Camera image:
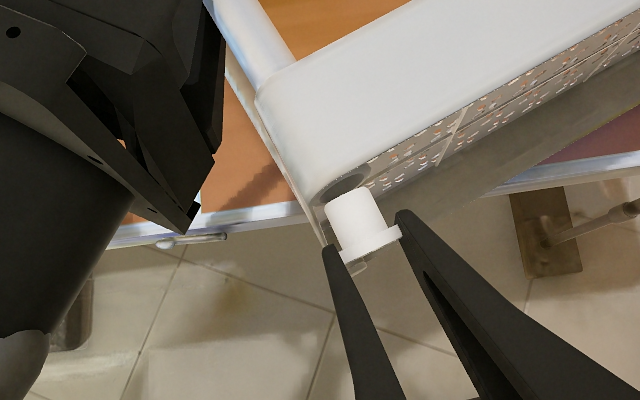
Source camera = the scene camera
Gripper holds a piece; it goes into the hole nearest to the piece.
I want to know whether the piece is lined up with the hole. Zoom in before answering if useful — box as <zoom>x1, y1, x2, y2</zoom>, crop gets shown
<zoom>300, 150, 410, 260</zoom>
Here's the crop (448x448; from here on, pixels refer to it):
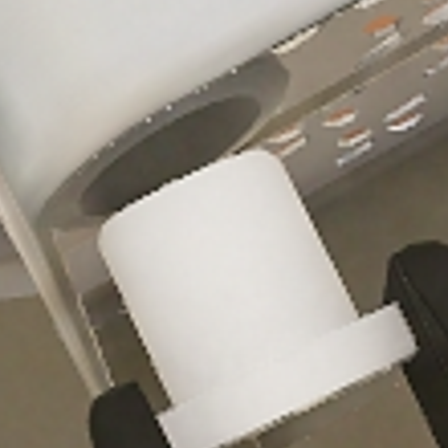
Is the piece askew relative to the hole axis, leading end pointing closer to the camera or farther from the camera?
Closer
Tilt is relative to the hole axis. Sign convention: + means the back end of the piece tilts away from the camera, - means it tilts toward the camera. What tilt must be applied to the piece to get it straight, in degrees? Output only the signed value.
-7
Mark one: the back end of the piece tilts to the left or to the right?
left
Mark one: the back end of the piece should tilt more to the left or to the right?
right
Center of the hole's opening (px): x=170, y=155
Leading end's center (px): x=182, y=190
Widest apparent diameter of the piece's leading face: 200 px
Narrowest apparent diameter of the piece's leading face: 25 px
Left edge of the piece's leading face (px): x=92, y=234
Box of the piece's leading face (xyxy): [92, 145, 272, 234]
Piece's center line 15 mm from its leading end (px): x=284, y=400
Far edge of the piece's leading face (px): x=189, y=200
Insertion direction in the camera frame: [-0.49, -0.83, 0.26]
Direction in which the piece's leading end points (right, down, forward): [-0.43, -0.89, 0.14]
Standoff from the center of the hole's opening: 2.6 mm
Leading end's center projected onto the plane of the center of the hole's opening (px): x=163, y=158
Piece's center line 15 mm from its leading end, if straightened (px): x=302, y=389
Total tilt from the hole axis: 9 degrees
